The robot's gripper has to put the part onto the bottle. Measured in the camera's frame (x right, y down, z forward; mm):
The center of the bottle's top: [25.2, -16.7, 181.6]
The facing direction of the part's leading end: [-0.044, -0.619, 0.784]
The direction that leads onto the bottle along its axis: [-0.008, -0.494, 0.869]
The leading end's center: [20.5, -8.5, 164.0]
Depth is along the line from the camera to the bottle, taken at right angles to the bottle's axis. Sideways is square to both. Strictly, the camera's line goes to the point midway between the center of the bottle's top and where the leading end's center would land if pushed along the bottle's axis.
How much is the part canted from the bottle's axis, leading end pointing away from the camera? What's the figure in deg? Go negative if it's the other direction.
-9
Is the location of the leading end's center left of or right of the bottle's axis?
left
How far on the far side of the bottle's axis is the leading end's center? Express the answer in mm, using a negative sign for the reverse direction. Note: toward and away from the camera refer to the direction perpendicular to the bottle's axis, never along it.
-3.0
